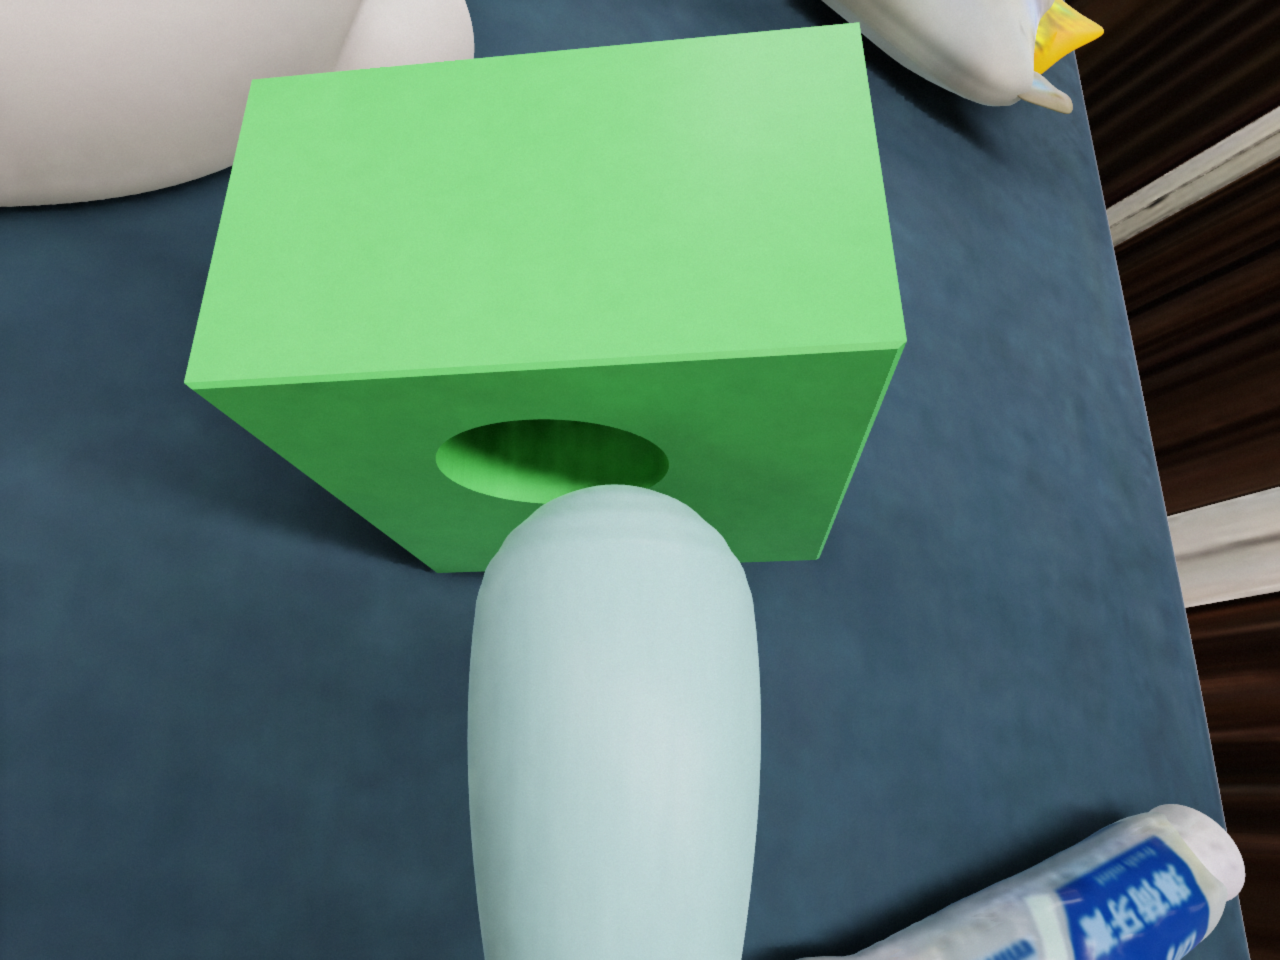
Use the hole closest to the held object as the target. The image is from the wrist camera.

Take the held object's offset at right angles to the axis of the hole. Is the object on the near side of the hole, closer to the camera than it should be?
Yes
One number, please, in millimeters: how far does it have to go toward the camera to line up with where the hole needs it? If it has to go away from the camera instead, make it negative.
-15.5 mm
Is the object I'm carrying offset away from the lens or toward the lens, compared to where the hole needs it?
It's offset toward the lens.
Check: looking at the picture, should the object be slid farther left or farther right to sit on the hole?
Farther left
